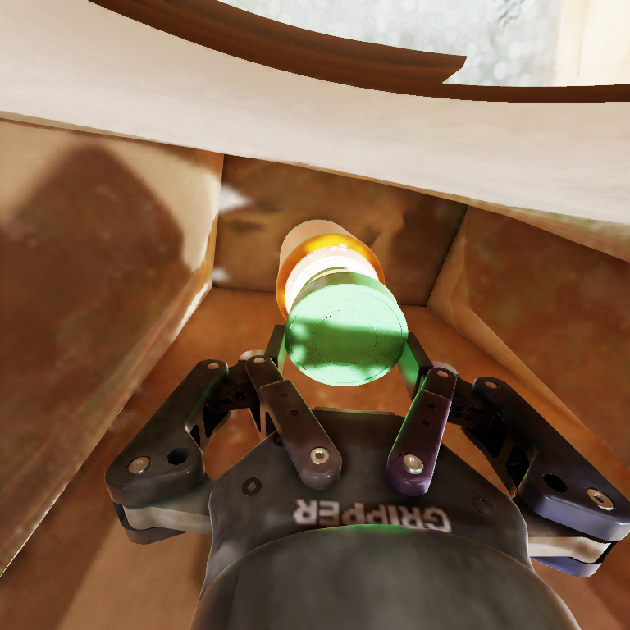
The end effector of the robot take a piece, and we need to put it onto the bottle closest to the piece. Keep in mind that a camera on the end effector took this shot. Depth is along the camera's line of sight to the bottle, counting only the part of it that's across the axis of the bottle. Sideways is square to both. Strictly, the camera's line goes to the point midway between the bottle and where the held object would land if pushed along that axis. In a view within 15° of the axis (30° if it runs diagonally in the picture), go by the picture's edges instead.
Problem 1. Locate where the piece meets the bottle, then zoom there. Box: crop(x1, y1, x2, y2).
crop(250, 210, 450, 410)
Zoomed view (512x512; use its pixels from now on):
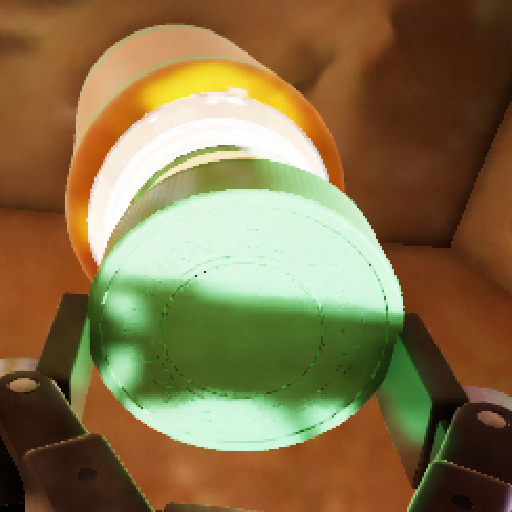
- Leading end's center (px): (239, 290)
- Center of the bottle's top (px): (226, 257)
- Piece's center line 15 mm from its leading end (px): (241, 325)
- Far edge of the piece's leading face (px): (279, 394)
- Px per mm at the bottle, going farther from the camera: 3.4
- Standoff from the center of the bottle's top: 19 mm
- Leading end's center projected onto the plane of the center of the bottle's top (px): (227, 259)
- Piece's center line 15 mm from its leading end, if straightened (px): (250, 319)
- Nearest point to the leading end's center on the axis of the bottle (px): (238, 287)
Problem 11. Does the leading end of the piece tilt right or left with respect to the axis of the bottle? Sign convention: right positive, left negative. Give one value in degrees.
8.7
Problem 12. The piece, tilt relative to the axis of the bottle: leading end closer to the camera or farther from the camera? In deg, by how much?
Closer, 3.0°
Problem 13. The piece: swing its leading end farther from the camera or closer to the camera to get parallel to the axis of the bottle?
Farther
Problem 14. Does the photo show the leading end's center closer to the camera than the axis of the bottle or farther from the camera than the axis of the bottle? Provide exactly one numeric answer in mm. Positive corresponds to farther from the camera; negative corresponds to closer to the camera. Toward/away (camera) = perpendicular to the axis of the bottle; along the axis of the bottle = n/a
1
